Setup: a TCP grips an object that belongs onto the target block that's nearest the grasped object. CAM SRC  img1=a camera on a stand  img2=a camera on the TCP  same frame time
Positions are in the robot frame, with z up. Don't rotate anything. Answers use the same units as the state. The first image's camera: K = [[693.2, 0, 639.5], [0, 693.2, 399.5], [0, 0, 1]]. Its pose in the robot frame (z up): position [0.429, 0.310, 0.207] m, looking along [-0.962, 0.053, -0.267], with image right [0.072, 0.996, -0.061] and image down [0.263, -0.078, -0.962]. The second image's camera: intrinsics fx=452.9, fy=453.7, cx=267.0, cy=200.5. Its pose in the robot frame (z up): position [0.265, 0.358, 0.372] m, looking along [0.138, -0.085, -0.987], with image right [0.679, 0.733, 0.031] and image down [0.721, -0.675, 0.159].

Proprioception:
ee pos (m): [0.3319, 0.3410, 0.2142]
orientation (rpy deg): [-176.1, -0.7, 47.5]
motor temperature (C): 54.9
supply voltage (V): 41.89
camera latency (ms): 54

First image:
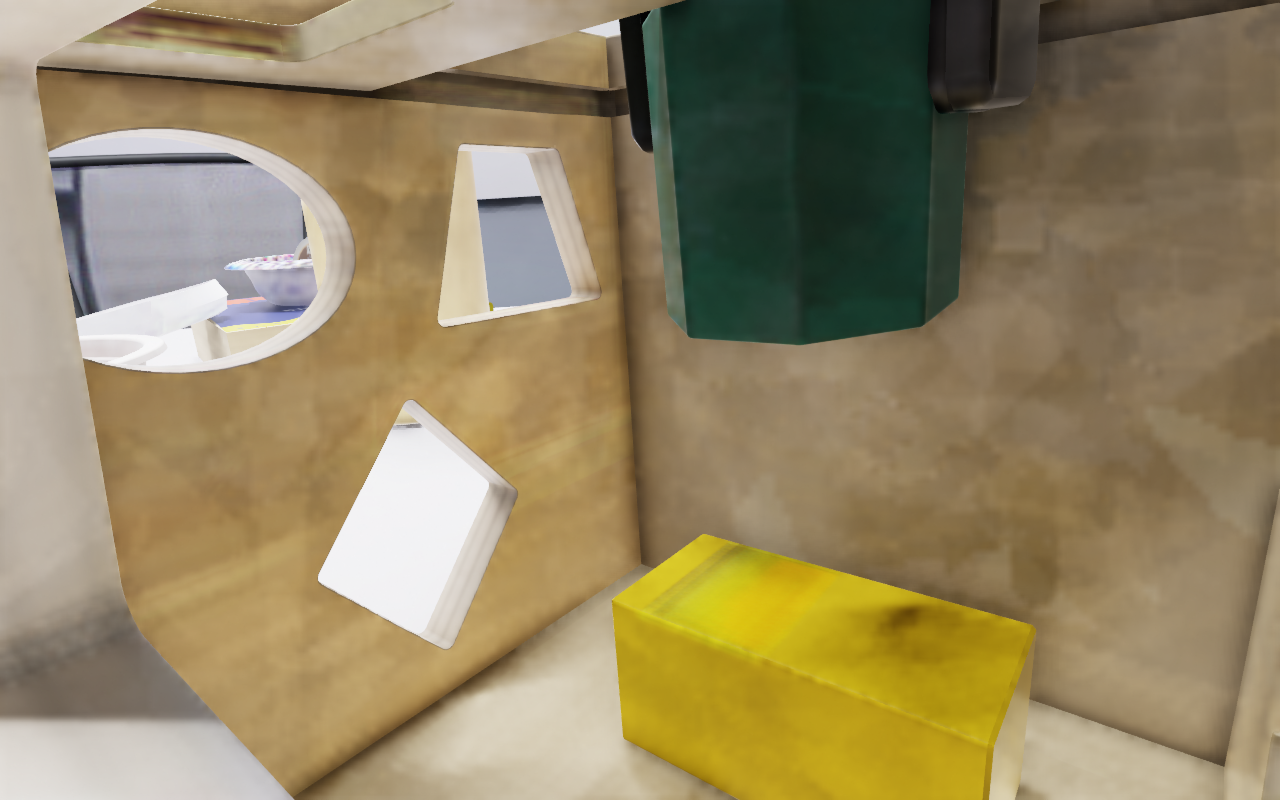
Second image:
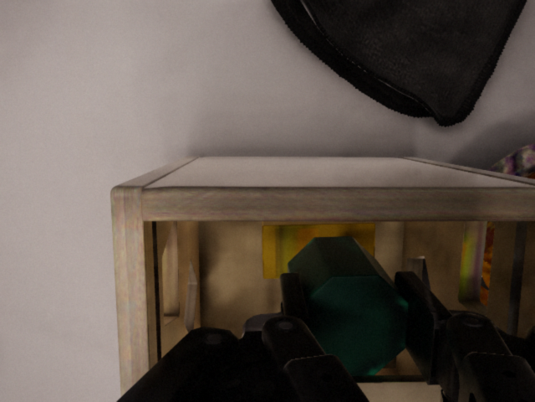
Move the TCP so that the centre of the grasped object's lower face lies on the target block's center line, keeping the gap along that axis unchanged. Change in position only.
[0.0022, 0.0002, 0.0000]
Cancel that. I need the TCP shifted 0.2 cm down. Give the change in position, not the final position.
[0.0000, 0.0000, -0.0020]
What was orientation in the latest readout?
[-176.1, -0.7, 47.5]
